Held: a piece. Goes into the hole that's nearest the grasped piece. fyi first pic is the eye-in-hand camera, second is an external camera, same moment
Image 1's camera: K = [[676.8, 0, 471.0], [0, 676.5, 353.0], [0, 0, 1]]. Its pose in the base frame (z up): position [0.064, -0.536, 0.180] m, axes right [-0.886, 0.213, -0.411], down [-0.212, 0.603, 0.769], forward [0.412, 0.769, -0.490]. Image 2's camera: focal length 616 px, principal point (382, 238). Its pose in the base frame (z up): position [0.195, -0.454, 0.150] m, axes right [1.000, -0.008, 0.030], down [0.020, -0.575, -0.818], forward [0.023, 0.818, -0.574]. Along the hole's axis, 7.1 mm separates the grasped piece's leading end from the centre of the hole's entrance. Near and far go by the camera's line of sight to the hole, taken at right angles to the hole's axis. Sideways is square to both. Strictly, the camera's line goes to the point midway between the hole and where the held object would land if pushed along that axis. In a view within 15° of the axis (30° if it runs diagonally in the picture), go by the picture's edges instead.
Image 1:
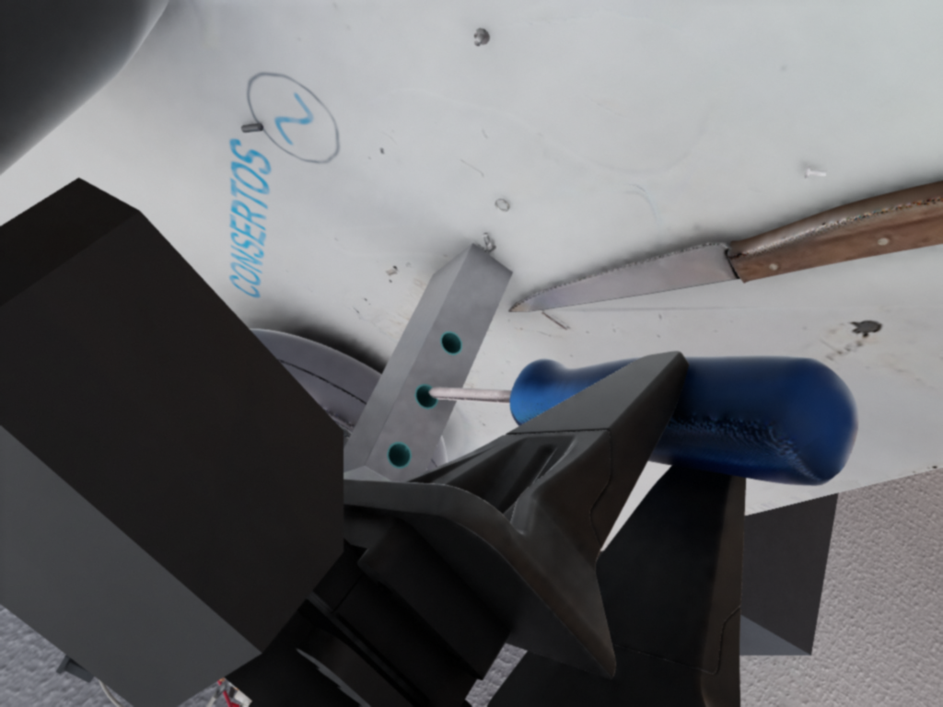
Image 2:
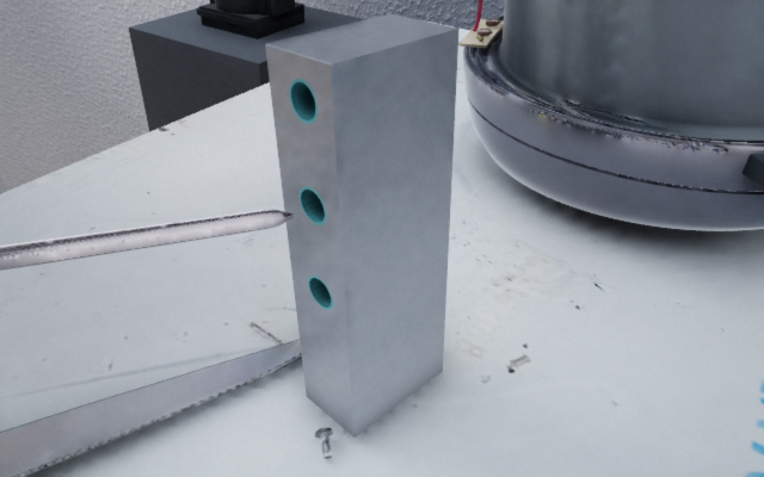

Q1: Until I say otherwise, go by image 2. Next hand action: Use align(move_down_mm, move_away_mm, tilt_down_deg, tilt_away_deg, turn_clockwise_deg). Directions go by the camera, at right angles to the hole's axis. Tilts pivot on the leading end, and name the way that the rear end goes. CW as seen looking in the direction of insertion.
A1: align(-0.1, 2.3, 14, 1, 0)
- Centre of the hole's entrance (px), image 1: (426, 396)
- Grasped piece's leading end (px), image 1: (429, 392)
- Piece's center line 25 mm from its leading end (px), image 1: (462, 395)
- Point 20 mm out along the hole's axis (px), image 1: (451, 384)
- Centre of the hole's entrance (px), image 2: (312, 206)
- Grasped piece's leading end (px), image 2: (292, 215)
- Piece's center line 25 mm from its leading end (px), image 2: (183, 230)
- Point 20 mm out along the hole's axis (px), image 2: (239, 238)
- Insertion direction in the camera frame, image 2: [0.72, -0.38, 0.58]
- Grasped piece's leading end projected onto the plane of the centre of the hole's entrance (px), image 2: (317, 204)
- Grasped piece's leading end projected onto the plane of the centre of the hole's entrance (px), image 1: (421, 396)

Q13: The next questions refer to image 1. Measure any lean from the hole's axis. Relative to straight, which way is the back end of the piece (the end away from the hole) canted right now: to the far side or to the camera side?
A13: Camera side
